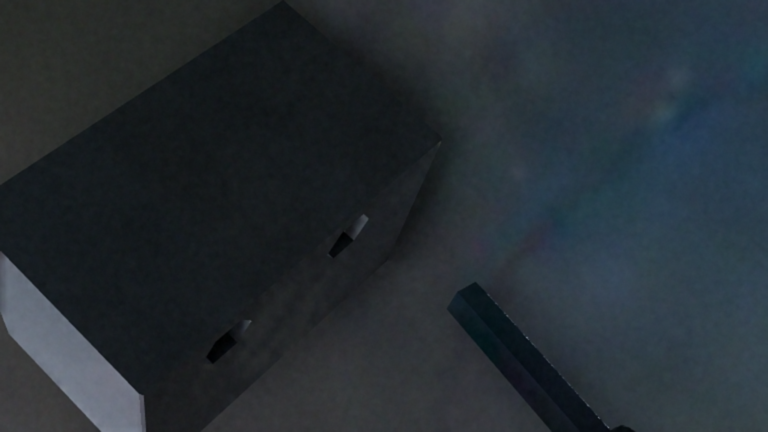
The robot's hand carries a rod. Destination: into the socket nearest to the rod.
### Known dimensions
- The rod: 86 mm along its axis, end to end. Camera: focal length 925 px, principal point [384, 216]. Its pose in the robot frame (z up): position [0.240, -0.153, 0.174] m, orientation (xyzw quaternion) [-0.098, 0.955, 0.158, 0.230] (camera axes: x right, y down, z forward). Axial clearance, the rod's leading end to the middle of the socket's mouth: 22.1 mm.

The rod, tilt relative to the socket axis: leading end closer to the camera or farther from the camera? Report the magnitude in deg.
Farther, 20°

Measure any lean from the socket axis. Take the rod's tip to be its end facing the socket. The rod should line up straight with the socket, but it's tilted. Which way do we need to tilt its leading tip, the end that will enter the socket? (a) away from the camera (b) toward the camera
b

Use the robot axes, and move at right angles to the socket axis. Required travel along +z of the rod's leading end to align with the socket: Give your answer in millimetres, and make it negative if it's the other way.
5.9

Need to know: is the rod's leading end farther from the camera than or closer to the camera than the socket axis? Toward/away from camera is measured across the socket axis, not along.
Farther

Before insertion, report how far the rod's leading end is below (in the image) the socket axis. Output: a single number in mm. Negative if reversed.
-5.7

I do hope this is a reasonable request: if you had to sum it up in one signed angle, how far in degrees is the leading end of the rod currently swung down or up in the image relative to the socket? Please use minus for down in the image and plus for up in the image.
+6°

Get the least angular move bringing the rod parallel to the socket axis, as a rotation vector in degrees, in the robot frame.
[-9, -18, -5]

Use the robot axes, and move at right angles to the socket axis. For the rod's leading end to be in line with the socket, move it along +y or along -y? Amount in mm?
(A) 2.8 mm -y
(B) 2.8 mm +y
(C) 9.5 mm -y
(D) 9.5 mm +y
B

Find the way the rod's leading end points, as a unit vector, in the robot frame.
[0.87, -0.35, -0.35]
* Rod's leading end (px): [464, 298]
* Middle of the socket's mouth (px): [348, 236]
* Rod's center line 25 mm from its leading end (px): [559, 405]
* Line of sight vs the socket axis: 77°
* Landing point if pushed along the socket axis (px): [373, 215]
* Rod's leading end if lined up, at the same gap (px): [441, 322]
